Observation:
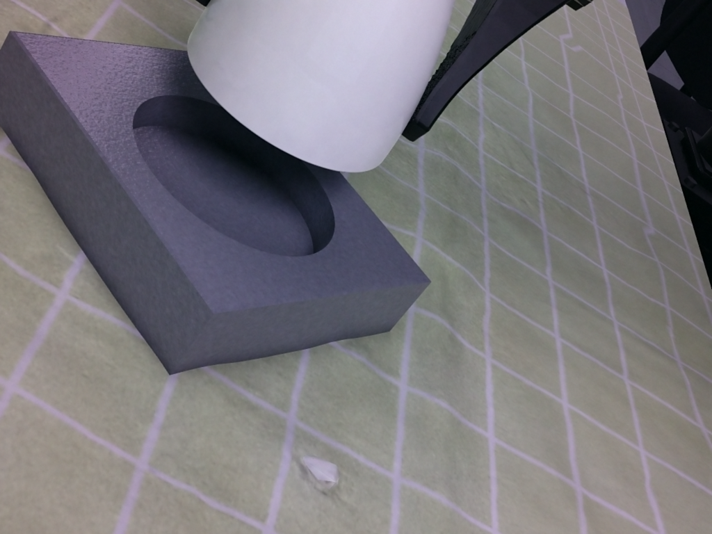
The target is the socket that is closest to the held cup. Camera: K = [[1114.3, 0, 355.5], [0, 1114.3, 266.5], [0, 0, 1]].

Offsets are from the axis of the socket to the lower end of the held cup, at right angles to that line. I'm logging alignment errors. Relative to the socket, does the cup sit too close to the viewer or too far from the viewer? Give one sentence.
It sits too far from the viewer.
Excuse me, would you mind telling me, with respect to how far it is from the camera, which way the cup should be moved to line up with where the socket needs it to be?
Nearer the camera
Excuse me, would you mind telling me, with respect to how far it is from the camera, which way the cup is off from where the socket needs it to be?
Too far from the camera
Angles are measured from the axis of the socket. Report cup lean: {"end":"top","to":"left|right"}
{"end":"top","to":"left"}
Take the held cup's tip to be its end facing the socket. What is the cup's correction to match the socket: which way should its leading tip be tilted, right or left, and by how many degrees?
Left, 2 degrees
